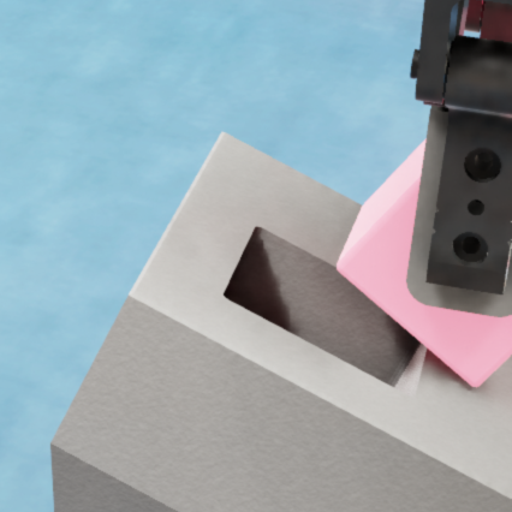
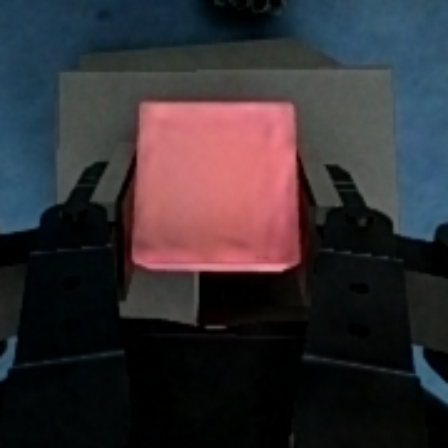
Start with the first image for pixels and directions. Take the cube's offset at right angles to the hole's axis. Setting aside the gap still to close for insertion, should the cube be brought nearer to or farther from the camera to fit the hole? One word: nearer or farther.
nearer
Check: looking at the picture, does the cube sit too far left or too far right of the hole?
Too far right
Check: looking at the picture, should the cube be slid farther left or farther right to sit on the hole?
Farther left
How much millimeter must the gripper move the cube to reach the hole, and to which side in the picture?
12.8 mm to the left
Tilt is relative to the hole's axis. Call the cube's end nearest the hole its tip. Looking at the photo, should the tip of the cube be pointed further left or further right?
It should be pointed further right.
